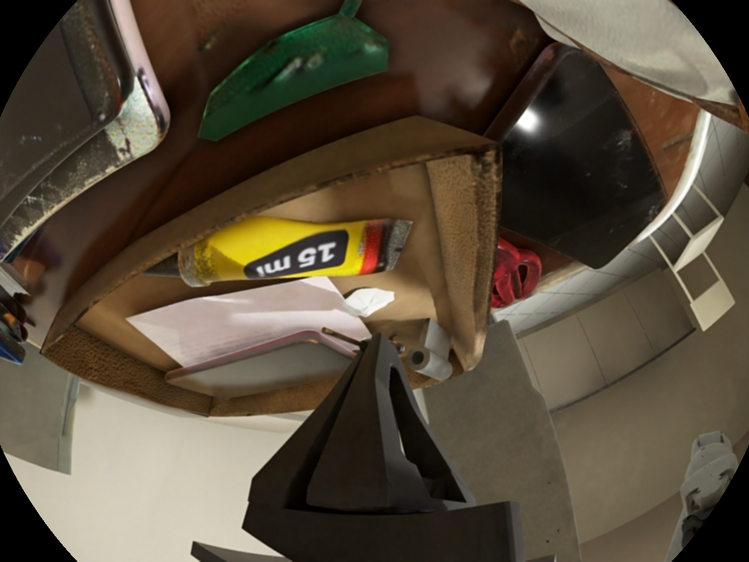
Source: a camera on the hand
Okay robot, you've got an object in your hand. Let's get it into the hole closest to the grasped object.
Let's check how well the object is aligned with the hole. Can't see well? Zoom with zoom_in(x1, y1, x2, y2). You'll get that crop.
zoom_in(370, 310, 470, 410)
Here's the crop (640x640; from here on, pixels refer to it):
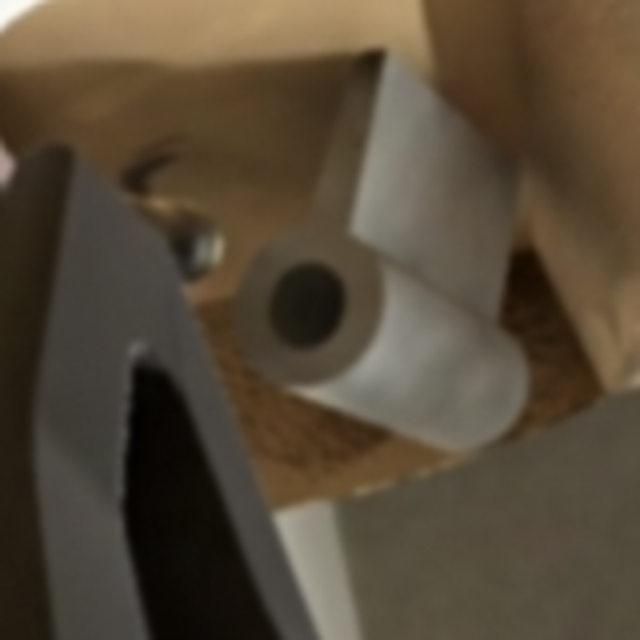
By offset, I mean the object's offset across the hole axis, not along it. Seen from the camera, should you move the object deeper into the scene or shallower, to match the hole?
Shallower
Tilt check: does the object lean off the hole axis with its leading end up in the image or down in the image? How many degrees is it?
up, 8 deg
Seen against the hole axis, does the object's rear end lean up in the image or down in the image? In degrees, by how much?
down, 8 deg
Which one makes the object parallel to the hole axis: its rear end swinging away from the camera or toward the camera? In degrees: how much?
away, 8 deg
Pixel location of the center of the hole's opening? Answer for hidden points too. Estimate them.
(306, 305)
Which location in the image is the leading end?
(186, 244)
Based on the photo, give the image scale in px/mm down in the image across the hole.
11.5
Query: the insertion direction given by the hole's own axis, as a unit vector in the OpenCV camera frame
[0.53, 0.43, 0.73]
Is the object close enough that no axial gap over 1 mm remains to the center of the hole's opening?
no
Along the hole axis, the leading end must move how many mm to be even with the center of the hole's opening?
19.2 mm
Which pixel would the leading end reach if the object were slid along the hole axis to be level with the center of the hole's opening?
(287, 296)
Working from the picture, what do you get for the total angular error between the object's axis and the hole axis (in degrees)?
11 deg
